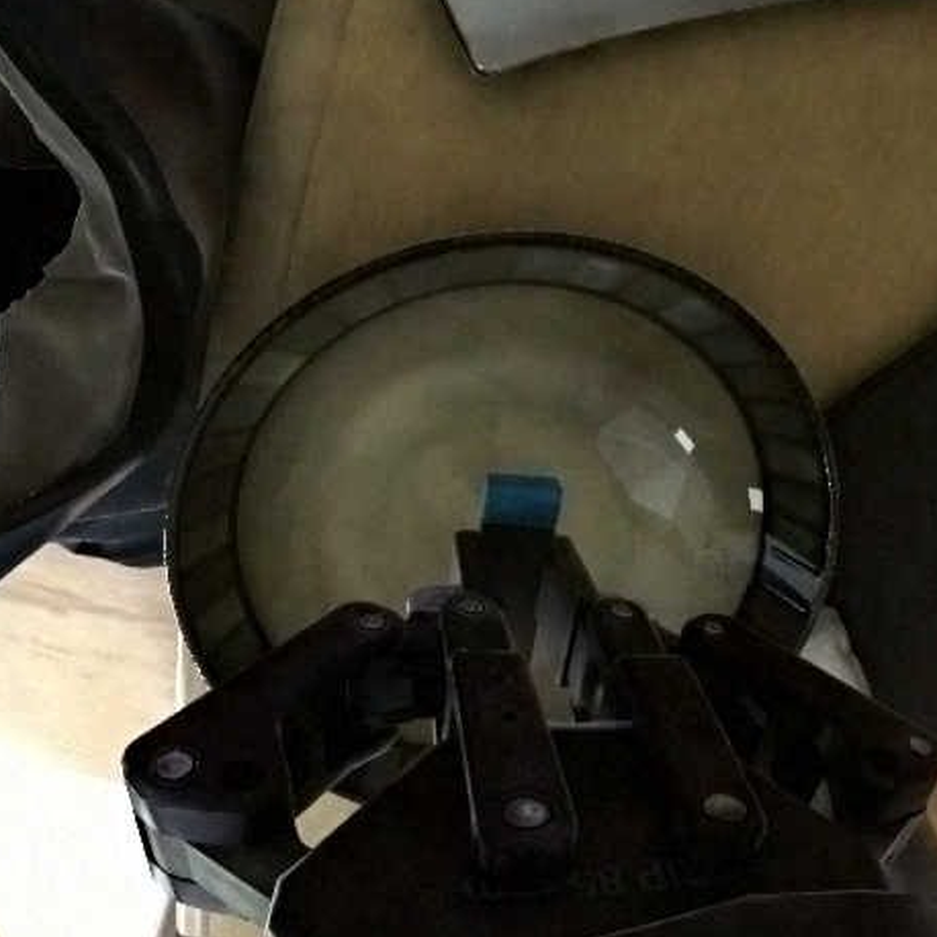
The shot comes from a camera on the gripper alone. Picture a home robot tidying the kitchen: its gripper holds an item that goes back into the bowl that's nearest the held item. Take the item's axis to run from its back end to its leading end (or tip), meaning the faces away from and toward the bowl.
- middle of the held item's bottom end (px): (504, 598)
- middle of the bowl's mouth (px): (515, 607)
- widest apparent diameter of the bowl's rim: 659 px
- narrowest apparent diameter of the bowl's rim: 569 px
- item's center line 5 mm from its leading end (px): (506, 609)
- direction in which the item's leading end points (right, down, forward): [0.03, -0.51, 0.86]
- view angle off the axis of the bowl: 36 degrees
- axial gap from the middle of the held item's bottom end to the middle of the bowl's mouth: 6.8 mm
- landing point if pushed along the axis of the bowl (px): (501, 584)
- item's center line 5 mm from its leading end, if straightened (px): (505, 609)

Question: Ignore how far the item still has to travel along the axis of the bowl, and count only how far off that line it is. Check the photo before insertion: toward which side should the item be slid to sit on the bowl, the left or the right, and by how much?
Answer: The right, 2.7 mm

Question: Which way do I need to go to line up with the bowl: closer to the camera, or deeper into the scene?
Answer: Deeper into the scene.

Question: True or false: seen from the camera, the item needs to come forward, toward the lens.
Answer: False
